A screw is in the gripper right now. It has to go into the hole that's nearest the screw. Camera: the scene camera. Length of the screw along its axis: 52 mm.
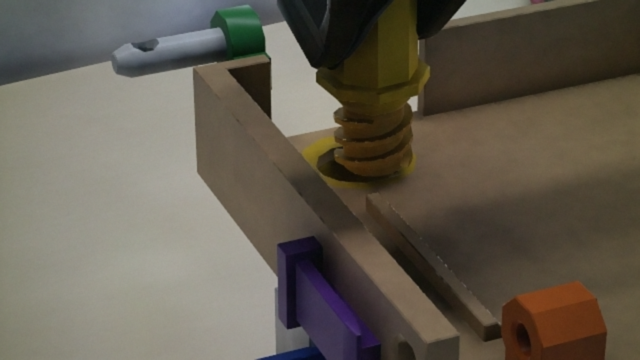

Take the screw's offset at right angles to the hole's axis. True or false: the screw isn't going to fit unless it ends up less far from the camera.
False

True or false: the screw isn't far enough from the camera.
True

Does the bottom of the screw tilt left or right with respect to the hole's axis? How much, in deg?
1° right
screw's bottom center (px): [373, 162]
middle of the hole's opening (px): [357, 160]
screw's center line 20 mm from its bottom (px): [373, 85]
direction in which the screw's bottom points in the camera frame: [0.02, 0.88, 0.48]
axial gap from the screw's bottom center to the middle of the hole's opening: 2.3 mm
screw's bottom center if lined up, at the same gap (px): [357, 152]
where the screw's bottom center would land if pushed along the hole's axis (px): [373, 171]
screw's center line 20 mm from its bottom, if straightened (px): [373, 85]
